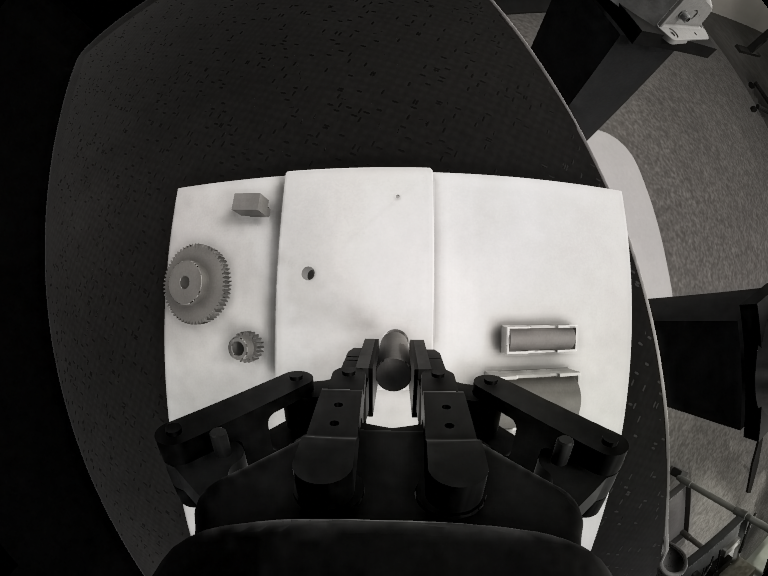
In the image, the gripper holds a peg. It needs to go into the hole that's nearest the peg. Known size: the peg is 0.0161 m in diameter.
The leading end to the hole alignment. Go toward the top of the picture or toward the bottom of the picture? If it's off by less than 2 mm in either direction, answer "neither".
neither
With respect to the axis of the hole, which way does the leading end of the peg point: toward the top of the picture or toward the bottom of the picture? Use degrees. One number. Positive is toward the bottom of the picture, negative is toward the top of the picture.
-10
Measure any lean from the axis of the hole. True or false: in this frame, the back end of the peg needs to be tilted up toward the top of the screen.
True
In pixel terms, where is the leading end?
[394, 345]
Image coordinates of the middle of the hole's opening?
[395, 342]
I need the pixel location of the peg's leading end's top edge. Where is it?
[394, 331]
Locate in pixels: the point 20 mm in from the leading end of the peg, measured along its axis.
[393, 355]
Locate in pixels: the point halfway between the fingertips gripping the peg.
[393, 363]
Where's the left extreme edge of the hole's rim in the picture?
[381, 342]
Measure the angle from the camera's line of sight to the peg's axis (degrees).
15
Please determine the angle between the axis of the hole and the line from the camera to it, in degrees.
5
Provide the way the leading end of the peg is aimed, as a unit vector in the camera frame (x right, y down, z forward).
[0.04, -0.09, 0.99]
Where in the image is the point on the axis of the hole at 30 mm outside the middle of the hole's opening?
[393, 347]
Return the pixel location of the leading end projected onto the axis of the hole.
[394, 345]
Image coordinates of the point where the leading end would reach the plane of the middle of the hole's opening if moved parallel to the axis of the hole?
[395, 342]
